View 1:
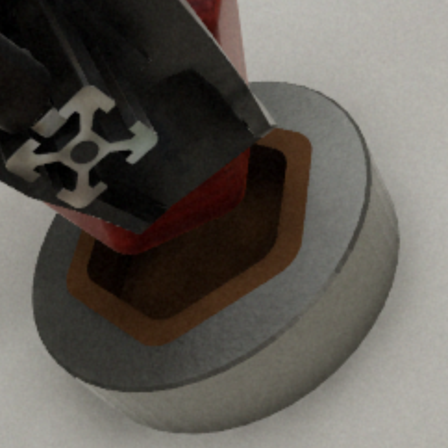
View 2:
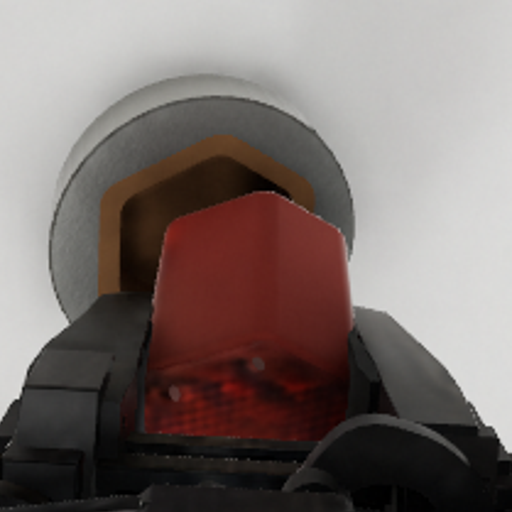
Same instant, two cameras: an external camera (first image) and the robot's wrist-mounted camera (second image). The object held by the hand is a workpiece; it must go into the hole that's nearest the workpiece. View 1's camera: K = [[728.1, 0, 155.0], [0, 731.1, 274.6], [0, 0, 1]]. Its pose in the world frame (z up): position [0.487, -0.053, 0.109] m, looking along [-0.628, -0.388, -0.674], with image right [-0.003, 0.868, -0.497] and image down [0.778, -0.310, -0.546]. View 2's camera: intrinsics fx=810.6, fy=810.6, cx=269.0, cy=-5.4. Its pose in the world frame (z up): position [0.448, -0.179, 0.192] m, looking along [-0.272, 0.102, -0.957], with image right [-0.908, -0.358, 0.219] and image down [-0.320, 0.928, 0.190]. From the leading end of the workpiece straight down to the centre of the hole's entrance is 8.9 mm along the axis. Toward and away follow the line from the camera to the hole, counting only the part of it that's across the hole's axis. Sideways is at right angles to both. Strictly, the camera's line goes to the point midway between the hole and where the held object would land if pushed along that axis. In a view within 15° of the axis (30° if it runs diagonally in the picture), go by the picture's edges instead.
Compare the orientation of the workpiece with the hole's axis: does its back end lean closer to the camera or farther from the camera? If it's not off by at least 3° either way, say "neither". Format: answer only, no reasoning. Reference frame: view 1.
closer
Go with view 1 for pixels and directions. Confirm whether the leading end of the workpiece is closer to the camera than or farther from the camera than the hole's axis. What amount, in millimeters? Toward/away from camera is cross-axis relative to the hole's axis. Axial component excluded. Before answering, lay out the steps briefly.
View 1: leading end at [147, 163], hole at [182, 218]
View 2: leading end at [253, 261], hole at [208, 244]
Let g be the gap along the axis, d the offset away from view 1's camera, and s the offset to the right in view 1
s ≈ 1.2 mm
In view 1 it looks 12.6 mm out along the axis: 0.76 g + 0.65 d = 12.6
In view 2 it looks 8.6 mm across the axis (right is positive): 0.98 d - 0.18 s = 8.6
Solving: g = 8.9 mm, d = 9.0 mm
=> farther, 9.0 mm
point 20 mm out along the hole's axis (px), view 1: [128, 149]
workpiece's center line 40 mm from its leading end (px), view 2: [247, 421]
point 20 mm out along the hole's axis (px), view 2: [222, 290]
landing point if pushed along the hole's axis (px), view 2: [246, 242]
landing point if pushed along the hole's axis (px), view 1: [169, 191]
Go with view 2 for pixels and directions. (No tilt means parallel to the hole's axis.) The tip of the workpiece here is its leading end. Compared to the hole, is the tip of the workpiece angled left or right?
Right.
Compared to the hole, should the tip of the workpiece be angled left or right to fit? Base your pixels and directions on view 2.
Left.
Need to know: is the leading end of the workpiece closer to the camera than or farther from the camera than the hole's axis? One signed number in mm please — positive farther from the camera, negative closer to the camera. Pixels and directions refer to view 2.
3.2
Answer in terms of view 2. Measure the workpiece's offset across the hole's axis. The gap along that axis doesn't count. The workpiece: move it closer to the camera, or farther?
Closer
